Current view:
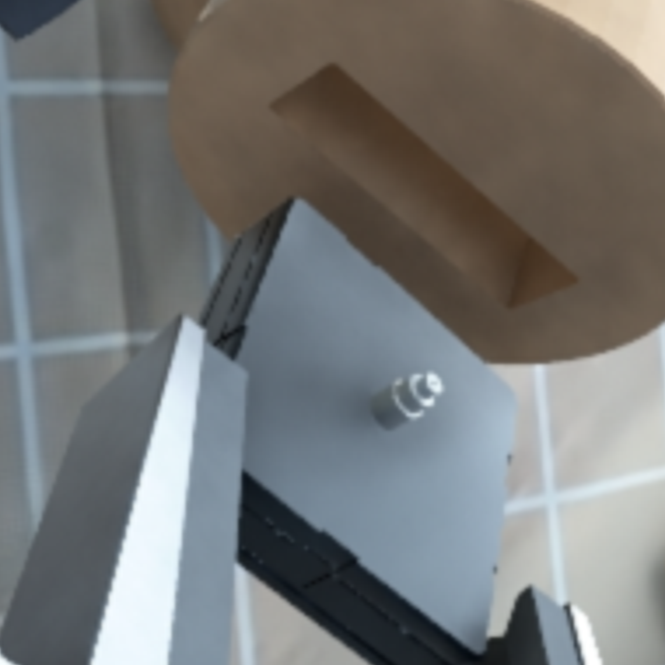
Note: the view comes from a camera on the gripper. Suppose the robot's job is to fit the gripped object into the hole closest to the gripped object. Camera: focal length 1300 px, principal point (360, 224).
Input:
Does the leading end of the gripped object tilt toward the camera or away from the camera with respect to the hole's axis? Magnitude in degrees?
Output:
Away, 14°

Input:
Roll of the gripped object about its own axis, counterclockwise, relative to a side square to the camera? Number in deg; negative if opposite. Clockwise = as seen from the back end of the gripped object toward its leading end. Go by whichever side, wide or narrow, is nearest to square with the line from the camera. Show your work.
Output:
Across its leading end, its midline runs from (265, 211) to (488, 409)
Square to the camera, that would run from (227, 273) to (537, 356)
So it's rolled about 34° clockwise
Final answer: -34

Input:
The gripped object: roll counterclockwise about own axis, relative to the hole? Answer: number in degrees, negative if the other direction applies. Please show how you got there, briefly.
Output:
Across its leading end, its midline runs from (265, 211) to (488, 409)
Matched to the hole, that would run from (265, 212) to (489, 409)
So it's rolled about 0°
Final answer: 0

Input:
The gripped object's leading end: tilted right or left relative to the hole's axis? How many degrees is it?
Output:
Left, 4°

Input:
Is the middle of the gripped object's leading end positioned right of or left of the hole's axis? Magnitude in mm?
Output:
0.0 mm

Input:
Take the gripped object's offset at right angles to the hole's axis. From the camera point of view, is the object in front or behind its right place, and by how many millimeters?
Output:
Behind, 17.0 mm

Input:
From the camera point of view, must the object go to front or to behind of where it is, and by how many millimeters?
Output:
To front, 17.0 mm
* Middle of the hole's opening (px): (427, 195)
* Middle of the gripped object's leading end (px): (381, 314)
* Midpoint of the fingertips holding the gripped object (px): (347, 498)
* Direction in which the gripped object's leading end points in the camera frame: [0.19, -0.60, 0.78]
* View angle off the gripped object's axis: 42°
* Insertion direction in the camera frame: [0.31, -0.73, 0.61]
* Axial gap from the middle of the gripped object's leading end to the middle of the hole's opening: 14.4 mm
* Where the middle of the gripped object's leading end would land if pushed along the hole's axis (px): (405, 252)
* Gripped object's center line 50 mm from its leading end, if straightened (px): (282, 575)
